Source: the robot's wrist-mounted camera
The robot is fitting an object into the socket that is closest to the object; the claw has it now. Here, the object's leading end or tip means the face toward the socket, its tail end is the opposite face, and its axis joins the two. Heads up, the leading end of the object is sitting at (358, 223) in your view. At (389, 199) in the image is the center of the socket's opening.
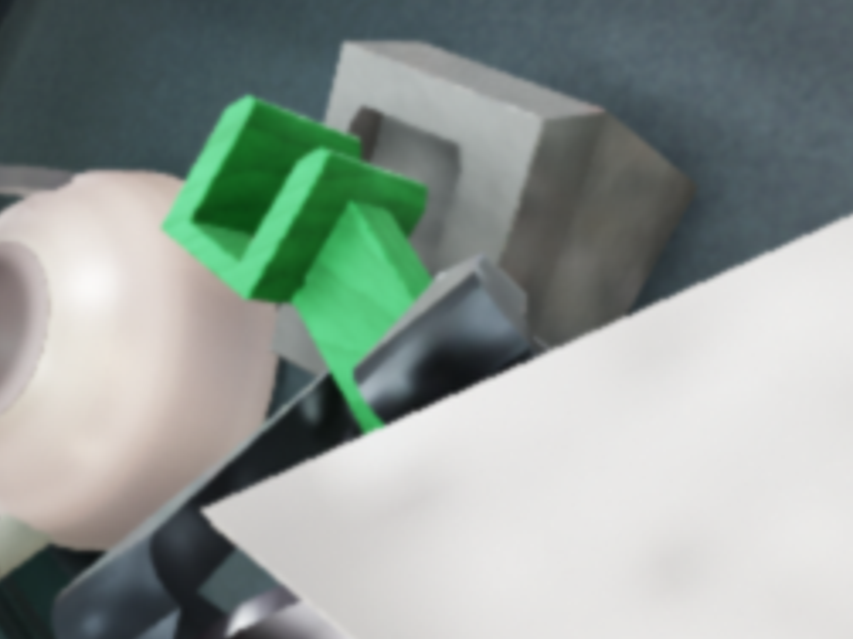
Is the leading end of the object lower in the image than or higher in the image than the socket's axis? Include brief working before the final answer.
Leading end at (358, 223), socket at (389, 199)
Gap along the axis ≈ 15.3 mm
Pushed straight in, it lands at (397, 213)
Its miss has a component of 15.8 px toward the bottom of the picture
Scale that way ≈ 4.66 px/mm
Offset = 15.8 / 4.66 = 3.4 mm
So: Lower

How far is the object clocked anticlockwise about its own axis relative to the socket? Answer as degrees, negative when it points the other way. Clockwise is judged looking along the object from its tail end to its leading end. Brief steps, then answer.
Across its leading end, its midline runs from (323, 281) to (394, 163)
Matched to the socket, that would run from (332, 286) to (385, 158)
So it's rolled about 10° clockwise
So: -10

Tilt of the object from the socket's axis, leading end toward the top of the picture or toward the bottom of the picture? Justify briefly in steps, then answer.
Leading end at (358, 223)
30 mm back along its center line: (274, 202)
If it were straight, that would be at (265, 245)
The difference has a component of 40.5 px toward the top of the picture
At about 5.62 px/mm, that's 40.5 / 5.62 = 7.2 mm
Its tail end leans asin(7.2 / 30) = 14° that way, so its leading end points toward the bottom of the picture
So: Down

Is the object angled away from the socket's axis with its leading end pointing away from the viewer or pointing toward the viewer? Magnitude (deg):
Away, 7 degrees
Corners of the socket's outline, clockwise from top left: (355, 101), (467, 147), (424, 296), (319, 245)
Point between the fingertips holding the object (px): (398, 327)
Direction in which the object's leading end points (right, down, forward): [0.45, 0.08, 0.89]
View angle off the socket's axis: 33 degrees
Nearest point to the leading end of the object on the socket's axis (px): (349, 207)
